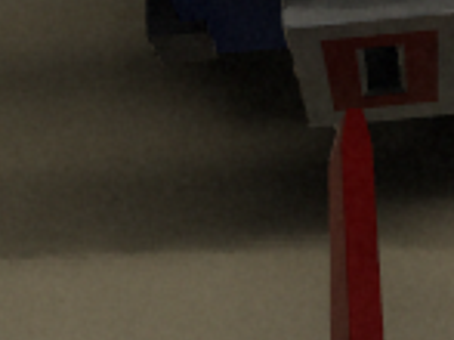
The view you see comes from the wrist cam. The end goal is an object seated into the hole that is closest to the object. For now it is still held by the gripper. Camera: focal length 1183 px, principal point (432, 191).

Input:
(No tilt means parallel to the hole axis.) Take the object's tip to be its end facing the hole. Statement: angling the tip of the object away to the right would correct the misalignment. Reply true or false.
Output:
false
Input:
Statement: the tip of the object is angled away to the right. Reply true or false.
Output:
true
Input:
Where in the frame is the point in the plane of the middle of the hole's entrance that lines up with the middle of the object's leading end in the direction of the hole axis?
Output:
(346, 74)
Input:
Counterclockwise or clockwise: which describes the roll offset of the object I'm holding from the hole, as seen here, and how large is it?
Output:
Clockwise, 16°.
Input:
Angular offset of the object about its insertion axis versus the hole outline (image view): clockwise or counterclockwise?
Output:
clockwise
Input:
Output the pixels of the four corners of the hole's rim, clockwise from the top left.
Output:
(360, 50), (401, 46), (402, 91), (365, 94)
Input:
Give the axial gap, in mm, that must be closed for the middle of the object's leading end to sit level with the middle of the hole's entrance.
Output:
5.8 mm
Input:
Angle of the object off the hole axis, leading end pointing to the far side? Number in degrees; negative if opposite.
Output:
0
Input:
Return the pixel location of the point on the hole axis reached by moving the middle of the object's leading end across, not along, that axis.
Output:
(386, 113)
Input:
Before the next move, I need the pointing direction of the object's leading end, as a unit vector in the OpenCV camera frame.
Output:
[-0.04, -0.95, 0.32]
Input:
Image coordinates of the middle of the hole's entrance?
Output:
(382, 71)
